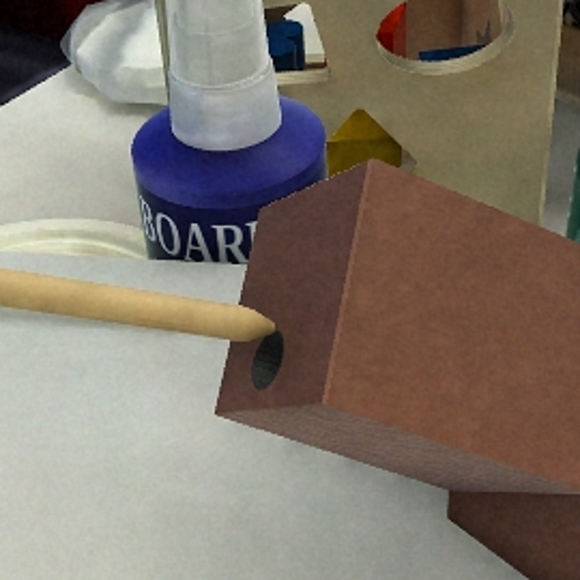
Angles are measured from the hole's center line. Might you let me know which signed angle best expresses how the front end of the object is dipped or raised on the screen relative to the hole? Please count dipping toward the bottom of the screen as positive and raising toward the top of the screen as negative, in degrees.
-10°

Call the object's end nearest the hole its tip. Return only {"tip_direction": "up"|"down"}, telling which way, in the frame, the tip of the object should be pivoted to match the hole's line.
{"tip_direction": "down"}

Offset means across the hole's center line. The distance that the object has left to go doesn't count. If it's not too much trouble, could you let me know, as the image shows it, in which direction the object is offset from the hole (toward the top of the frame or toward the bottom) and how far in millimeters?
Toward the top of the frame, 5.0 mm

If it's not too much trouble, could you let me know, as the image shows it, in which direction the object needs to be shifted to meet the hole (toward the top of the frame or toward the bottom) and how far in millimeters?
Toward the bottom of the frame, 5.0 mm

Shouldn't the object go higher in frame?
No
